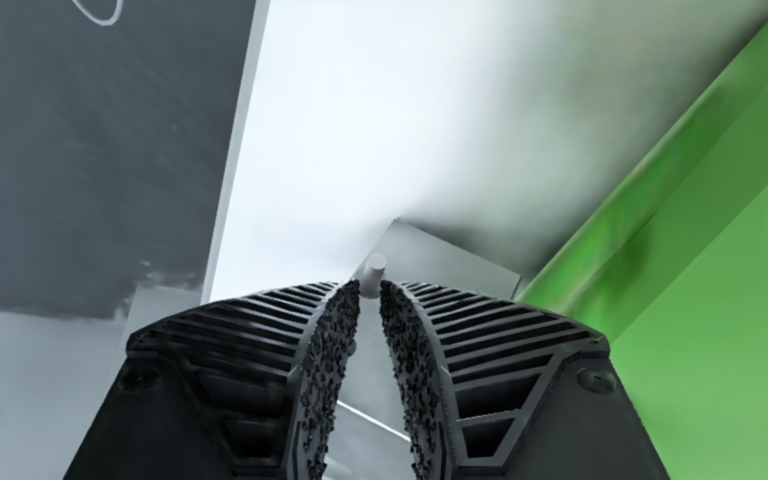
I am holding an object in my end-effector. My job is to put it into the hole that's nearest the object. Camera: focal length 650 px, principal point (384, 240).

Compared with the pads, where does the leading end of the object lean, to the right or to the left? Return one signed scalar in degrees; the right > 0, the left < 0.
-8.4
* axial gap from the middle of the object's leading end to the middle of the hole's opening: 25.6 mm
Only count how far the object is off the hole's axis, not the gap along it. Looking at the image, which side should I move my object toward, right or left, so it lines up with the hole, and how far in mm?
Left, 3.8 mm
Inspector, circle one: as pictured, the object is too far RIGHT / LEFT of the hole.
Right
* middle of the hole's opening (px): (339, 344)
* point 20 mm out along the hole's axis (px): (350, 291)
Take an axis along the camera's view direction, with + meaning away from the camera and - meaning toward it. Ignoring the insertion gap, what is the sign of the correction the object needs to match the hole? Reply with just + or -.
+
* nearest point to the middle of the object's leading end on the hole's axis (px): (353, 274)
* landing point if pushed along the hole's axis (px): (353, 355)
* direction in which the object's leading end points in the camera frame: [-0.17, 0.51, 0.85]
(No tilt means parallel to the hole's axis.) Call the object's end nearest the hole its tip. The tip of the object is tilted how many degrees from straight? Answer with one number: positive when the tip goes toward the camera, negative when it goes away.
-14.0°
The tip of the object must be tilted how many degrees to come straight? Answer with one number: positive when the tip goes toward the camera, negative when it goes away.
+14.0°
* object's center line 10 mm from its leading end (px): (376, 263)
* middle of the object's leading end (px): (369, 285)
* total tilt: 14.2°
